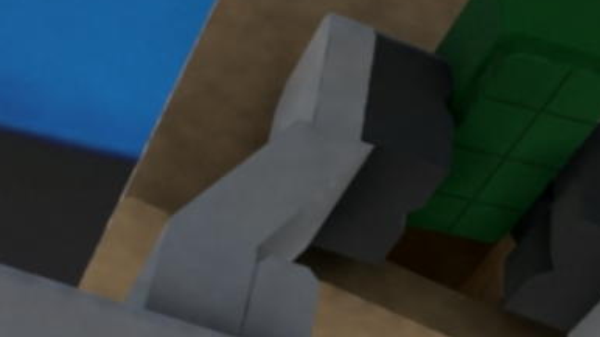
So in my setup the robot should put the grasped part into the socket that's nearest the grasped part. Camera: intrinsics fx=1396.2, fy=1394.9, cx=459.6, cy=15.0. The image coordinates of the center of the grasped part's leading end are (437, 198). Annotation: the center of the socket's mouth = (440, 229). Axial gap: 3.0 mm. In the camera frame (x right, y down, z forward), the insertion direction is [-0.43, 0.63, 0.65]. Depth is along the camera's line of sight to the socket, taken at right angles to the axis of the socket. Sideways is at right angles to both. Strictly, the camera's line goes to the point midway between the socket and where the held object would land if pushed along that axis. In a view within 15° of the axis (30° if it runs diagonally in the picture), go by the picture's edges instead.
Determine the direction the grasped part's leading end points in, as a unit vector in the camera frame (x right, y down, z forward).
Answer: [-0.43, 0.65, 0.63]
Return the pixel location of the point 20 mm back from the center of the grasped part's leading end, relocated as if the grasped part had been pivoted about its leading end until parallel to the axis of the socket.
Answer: (516, 95)
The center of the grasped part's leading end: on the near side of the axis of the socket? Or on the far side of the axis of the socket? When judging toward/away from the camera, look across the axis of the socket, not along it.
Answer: far side
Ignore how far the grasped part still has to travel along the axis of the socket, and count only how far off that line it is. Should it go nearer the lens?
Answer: Yes
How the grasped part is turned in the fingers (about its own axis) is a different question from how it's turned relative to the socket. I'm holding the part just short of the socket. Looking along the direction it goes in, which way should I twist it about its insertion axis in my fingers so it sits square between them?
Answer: Clockwise
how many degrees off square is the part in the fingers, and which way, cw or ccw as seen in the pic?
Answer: 8° ccw
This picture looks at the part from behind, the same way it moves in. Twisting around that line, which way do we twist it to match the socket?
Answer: Clockwise.
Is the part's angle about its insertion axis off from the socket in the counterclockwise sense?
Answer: Yes.
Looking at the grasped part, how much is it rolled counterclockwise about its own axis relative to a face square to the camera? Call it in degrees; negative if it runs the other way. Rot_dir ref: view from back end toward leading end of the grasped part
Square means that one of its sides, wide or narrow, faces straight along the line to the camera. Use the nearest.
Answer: 32
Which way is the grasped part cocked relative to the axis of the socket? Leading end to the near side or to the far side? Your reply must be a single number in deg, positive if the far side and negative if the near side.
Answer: -2
